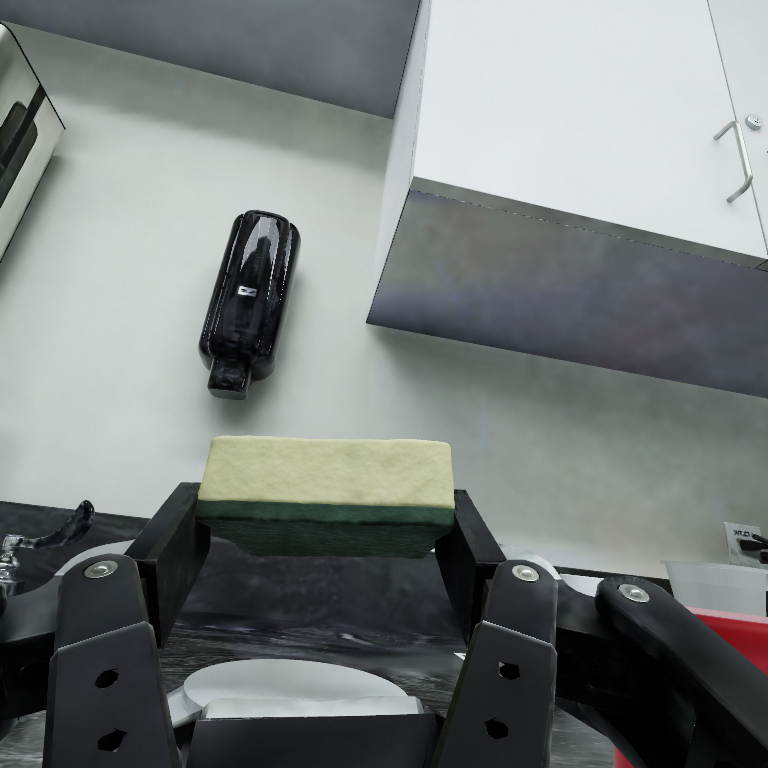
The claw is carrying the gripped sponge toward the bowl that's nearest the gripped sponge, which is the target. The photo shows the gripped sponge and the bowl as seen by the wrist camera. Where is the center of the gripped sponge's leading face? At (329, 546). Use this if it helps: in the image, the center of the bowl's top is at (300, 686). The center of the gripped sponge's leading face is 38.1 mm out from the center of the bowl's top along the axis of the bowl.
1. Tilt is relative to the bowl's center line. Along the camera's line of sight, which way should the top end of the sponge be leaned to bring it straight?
Toward the camera

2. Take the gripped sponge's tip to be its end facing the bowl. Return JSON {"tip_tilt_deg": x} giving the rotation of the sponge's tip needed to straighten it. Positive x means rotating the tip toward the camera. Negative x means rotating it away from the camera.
{"tip_tilt_deg": -7}

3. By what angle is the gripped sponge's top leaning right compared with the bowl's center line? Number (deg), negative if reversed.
-4

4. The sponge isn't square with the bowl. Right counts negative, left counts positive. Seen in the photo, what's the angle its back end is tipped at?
4°

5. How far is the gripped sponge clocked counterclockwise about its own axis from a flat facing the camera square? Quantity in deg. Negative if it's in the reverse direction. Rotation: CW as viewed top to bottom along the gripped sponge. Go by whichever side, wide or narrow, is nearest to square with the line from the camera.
-5

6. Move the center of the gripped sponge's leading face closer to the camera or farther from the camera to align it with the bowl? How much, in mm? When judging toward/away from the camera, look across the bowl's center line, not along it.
4 mm closer

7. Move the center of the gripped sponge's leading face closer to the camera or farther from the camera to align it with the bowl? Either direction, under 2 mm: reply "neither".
Closer

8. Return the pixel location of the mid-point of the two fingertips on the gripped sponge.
(328, 507)

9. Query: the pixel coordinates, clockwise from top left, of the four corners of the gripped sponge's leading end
(170, 522), (461, 530), (425, 561), (247, 556)

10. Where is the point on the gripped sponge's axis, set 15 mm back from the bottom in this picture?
(332, 500)

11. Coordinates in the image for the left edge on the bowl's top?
(186, 676)

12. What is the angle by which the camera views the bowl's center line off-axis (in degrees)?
76

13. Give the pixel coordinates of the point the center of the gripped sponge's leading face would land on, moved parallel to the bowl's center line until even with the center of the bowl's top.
(310, 683)

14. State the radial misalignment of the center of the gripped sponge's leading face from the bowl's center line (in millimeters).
5
